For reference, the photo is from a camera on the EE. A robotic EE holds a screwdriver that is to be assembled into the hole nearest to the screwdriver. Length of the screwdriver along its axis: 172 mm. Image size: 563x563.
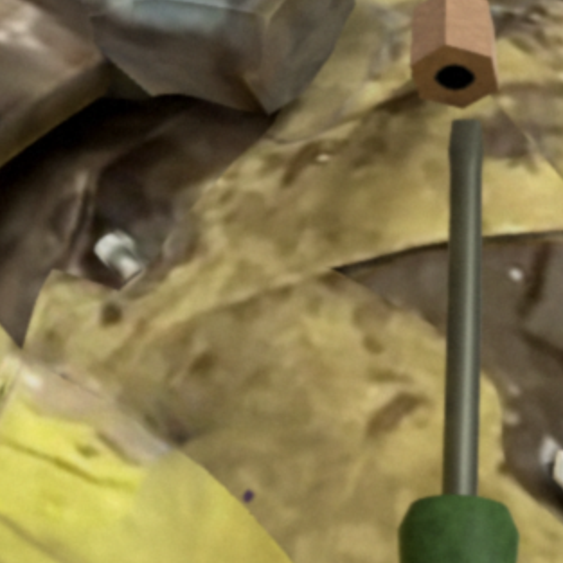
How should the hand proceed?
Tilt the screwdriver's back end 11° closer to the camera, pivoting on its leading end. Shift the screwdriver 1.8 mm left and 3.7 mm farther from the camera. Then slide it straight in.
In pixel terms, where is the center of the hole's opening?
[454, 77]
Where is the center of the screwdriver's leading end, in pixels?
[466, 120]
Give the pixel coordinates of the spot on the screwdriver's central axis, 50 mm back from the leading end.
[463, 361]
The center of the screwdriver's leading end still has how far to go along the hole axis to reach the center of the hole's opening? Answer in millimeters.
22.5 mm
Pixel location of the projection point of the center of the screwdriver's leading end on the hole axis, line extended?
[455, 136]
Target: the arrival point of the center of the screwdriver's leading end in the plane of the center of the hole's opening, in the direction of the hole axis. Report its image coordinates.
[464, 62]
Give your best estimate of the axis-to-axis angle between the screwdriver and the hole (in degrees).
11°
